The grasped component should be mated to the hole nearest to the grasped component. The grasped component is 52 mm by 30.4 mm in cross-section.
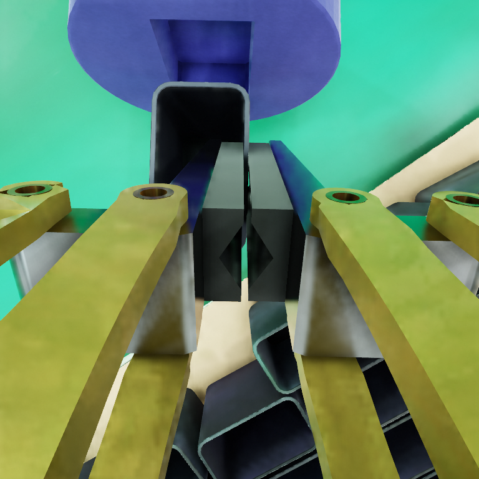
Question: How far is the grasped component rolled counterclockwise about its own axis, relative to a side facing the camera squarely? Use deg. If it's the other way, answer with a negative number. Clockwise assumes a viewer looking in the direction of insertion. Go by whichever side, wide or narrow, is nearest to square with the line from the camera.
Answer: 5
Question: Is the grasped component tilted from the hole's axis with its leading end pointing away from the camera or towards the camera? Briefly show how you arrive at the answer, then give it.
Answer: If it were straight, the grasped component would be seen about 65° from end-on
It's seen about 69° from end-on
Its back end leans 69 - 65 = 4° away from the camera, so its leading end points towards the camera
Answer: Towards
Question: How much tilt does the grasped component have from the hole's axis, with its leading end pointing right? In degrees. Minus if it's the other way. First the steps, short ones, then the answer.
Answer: Leading end at [208, 113]
10 mm back along its center line: [207, 139]
If it were straight, that would be at [207, 139]
The difference has a component of 0.1 px left
At about 2.65 px/mm, that's 0.1 / 2.65 = 0.0 mm
Its back end leans asin(0.0 / 10) = 0° that way
Answer: 0
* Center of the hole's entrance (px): [208, 70]
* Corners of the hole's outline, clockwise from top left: [149, 18], [254, 21], [248, 104], [177, 103]
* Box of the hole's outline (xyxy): [149, 18, 254, 104]
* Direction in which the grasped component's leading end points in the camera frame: [0.02, -1.00, 0.03]
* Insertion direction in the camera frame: [0.01, -0.99, 0.10]
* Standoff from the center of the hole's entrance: 17.2 mm
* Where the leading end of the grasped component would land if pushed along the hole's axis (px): [209, 71]
